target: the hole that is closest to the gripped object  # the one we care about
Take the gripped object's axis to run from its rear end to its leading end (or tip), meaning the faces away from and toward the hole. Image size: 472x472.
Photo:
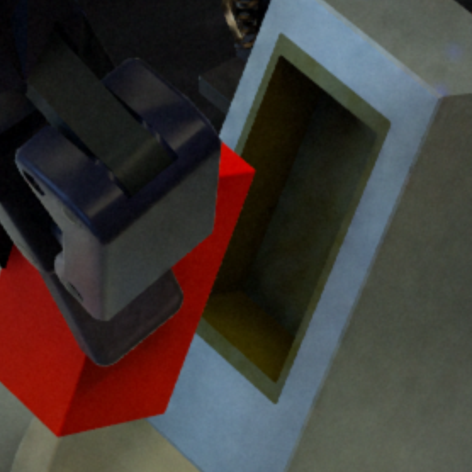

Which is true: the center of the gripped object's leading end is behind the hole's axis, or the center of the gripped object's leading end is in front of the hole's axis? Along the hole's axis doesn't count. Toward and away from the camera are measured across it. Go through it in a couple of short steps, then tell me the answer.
Leading end at [165, 254], hole at [278, 220]
Gap along the axis ≈ 26.5 mm
Pushed straight in, it lands at [258, 240]
Its miss has a component of 22.3 px away from the viewer
Scale that way ≈ 3.43 px/mm
Offset = 22.3 / 3.43 = 6.5 mm
So: Behind
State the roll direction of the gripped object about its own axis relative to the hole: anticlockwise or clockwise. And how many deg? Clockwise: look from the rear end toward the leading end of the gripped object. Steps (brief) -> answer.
Across its leading end, its midline runs from [122, 373] to [211, 130]
Matched to the hole, that would run from [122, 374] to [210, 129]
So it's rolled about 0°
So: 0 degrees
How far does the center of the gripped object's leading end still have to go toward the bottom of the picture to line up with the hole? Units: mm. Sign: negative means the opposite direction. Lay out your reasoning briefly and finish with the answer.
Leading end at [165, 254], hole at [278, 220]
Gap along the axis ≈ 26.5 mm
Pushed straight in, it lands at [258, 240]
Its miss has a component of 17.4 px toward the bottom of the picture
Scale that way ≈ 4.86 px/mm
Offset = 17.4 / 4.86 = 3.6 mm
So: -3.6
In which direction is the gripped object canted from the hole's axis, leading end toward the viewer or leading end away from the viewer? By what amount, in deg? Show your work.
If it were straight, the gripped object would be seen about 47° from end-on
It's seen about 48° from end-on
Its rear end leans 48 - 47 = 1° away from the viewer, so its leading end points toward the viewer
So: 1 degree toward
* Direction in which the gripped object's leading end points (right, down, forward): [0.69, -0.13, 0.71]
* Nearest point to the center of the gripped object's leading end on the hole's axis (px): [185, 233]
